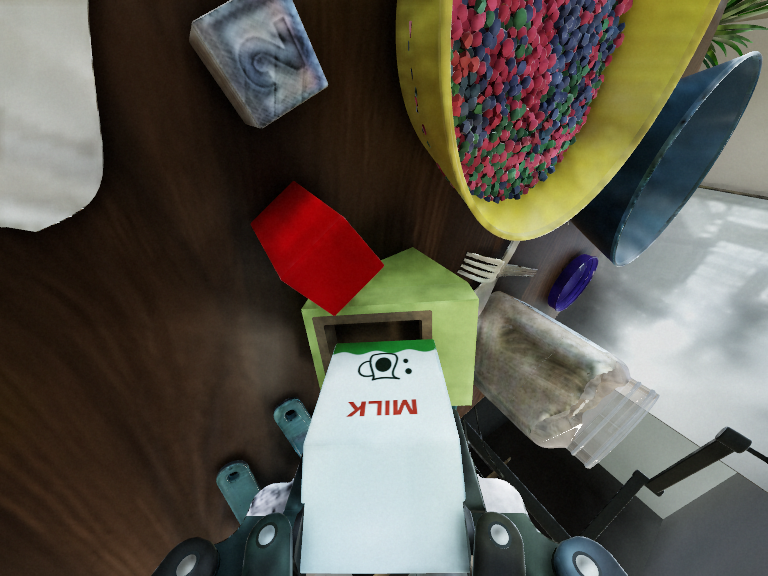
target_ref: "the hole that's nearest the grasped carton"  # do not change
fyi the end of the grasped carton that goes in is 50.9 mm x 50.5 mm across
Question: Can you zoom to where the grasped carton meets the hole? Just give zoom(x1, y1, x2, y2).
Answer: zoom(150, 206, 520, 576)
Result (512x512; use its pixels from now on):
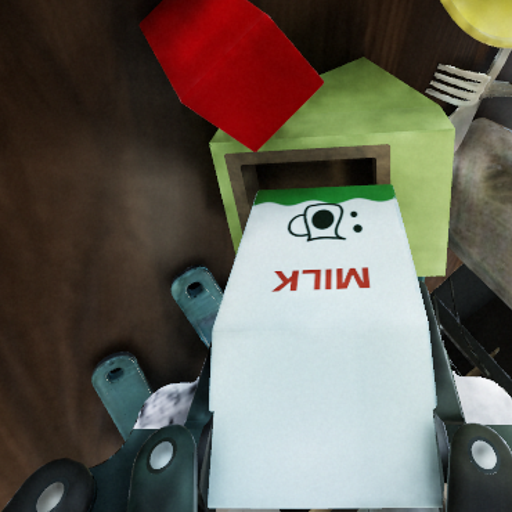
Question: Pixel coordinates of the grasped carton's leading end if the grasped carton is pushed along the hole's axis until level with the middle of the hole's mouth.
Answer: (329, 221)
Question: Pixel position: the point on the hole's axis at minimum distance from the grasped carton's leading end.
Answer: (312, 233)
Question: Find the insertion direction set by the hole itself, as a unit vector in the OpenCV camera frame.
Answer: [0.03, -0.40, 0.91]
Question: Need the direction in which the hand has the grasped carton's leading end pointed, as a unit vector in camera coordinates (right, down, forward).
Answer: [0.03, -0.43, 0.90]
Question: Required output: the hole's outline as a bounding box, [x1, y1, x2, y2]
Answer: [240, 157, 379, 266]
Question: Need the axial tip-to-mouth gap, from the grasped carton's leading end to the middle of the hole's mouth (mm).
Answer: 9.9 mm
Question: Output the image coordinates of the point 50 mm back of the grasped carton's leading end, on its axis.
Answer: (326, 372)
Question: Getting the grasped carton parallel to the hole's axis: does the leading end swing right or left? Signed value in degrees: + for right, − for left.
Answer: 0
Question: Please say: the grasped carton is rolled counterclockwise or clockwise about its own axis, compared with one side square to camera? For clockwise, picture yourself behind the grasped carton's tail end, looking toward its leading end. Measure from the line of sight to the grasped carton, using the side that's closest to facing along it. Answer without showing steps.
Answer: Counterclockwise
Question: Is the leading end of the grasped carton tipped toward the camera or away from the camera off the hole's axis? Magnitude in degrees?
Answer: Toward, 1°
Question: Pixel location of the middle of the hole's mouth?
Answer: (313, 216)
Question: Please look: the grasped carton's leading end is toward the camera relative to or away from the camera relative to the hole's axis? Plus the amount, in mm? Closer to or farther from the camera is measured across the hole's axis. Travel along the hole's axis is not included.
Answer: Away, 2.1 mm
